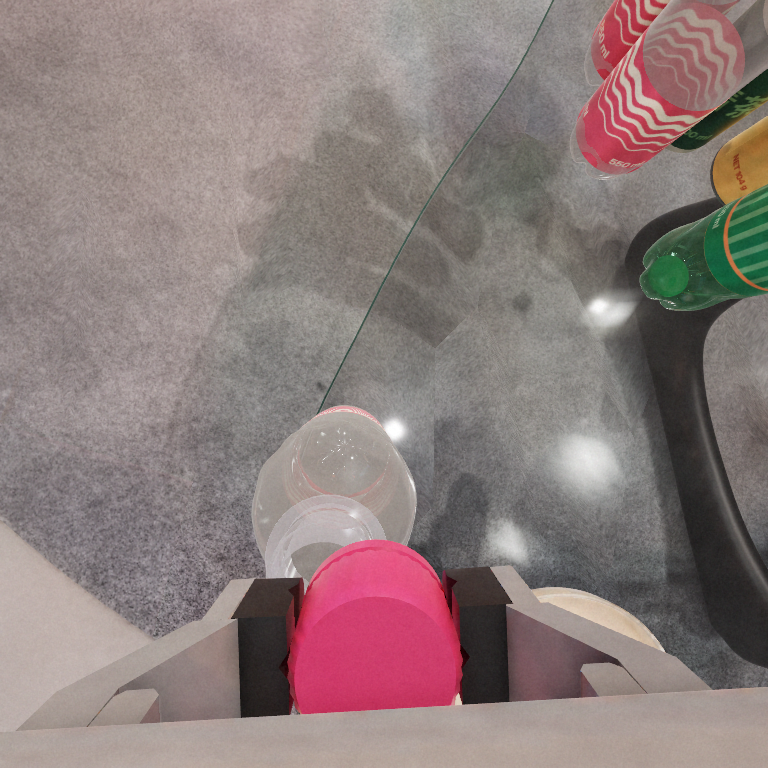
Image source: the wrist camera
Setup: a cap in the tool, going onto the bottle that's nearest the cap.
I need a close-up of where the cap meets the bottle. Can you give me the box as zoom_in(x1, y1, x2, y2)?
zoom_in(180, 418, 530, 768)
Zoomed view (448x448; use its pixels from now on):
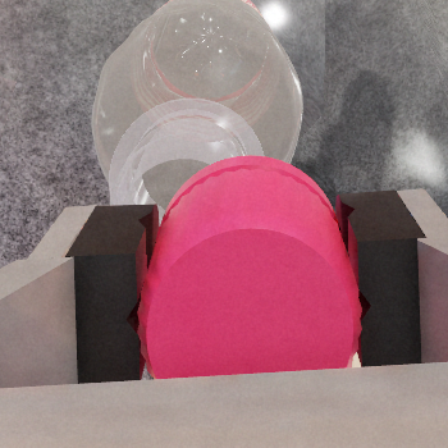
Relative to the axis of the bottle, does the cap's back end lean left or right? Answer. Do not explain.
Left
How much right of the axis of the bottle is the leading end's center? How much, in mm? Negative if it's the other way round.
11.7
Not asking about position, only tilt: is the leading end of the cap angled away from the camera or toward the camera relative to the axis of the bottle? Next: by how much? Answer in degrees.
0 degrees
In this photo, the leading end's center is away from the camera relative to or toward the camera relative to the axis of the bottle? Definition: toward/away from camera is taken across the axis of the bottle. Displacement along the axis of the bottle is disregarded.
Away
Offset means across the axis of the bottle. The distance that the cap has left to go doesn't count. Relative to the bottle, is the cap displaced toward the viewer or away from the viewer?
Away from the viewer
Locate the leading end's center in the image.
(249, 247)
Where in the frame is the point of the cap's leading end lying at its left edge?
(157, 246)
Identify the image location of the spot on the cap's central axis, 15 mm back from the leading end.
(250, 309)
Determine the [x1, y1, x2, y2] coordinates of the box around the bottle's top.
[108, 147, 254, 293]
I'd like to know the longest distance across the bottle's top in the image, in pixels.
149 px
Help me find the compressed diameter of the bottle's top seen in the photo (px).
141 px
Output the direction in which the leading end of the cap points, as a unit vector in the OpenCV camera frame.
[-0.03, 0.00, 1.00]
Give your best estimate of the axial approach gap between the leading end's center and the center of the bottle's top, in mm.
4.6 mm
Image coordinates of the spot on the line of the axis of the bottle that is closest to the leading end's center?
(179, 234)
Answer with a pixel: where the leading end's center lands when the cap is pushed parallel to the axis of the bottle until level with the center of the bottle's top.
(248, 232)
